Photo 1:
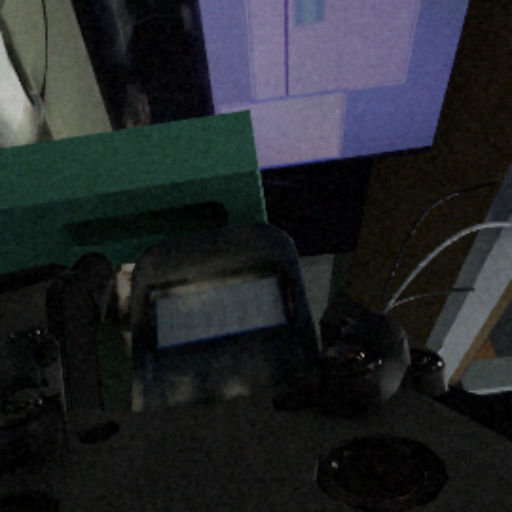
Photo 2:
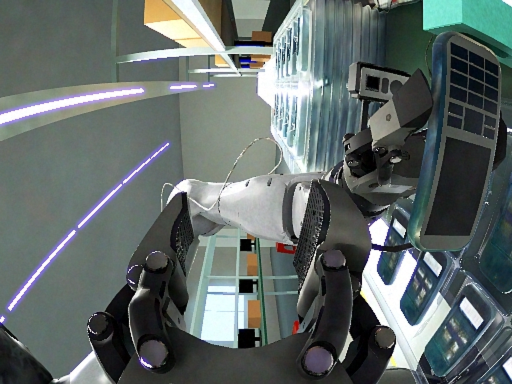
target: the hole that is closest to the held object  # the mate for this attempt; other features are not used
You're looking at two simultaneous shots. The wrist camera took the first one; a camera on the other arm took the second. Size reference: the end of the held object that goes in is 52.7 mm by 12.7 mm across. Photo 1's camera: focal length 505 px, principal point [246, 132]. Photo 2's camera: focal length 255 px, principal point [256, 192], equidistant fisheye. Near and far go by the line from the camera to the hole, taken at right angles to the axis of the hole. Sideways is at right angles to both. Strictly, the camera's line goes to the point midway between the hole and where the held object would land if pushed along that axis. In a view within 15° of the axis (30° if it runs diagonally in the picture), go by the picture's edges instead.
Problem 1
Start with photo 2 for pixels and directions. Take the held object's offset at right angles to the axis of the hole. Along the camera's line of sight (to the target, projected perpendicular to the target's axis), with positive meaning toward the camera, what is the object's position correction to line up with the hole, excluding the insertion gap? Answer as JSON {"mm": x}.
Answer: {"mm": -18.6}
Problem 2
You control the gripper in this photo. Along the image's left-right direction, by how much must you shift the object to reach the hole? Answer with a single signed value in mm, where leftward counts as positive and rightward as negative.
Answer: -11.4 mm
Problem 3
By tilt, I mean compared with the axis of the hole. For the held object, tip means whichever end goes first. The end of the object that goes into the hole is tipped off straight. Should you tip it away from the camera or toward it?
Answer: toward
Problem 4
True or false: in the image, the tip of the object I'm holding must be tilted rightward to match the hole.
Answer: True
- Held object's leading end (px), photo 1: [210, 234]
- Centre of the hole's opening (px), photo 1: [144, 226]
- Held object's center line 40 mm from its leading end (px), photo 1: [226, 359]
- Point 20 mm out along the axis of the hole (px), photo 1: [141, 279]
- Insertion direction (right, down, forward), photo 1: [-0.09, -0.67, 0.73]
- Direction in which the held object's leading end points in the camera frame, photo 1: [-0.15, -0.76, 0.63]
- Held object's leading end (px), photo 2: [469, 41]
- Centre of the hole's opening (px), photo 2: [486, 46]
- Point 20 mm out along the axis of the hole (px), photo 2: [484, 75]
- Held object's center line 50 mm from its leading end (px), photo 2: [466, 122]
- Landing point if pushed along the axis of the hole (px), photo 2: [469, 35]
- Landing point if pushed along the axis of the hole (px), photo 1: [210, 226]
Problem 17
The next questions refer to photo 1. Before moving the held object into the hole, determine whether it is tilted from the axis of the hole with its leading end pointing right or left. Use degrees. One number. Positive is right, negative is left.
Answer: -4.4
